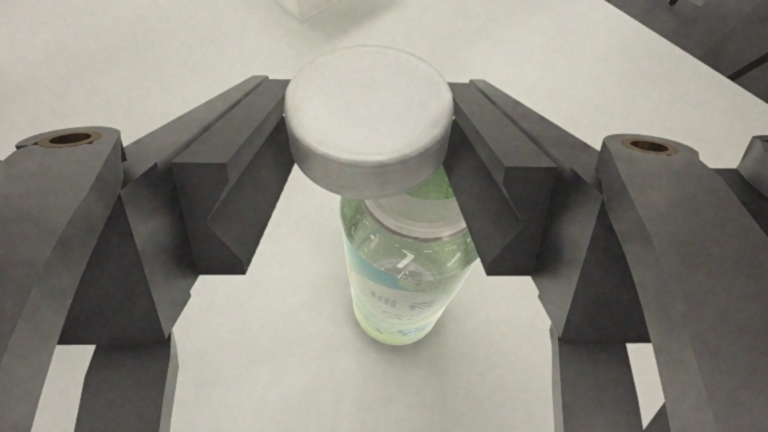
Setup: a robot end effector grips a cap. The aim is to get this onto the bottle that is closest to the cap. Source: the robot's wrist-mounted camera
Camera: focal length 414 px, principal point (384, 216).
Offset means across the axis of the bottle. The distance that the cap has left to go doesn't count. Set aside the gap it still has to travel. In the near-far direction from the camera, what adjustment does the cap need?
Move it farther from the camera.

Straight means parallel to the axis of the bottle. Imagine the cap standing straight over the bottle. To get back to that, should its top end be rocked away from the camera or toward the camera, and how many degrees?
Toward the camera, 6 degrees.

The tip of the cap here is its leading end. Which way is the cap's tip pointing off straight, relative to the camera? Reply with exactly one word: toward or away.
toward

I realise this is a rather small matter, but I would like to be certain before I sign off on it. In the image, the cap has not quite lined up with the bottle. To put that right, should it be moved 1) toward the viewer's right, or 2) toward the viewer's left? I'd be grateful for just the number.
1

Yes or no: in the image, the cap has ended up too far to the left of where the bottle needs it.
Yes
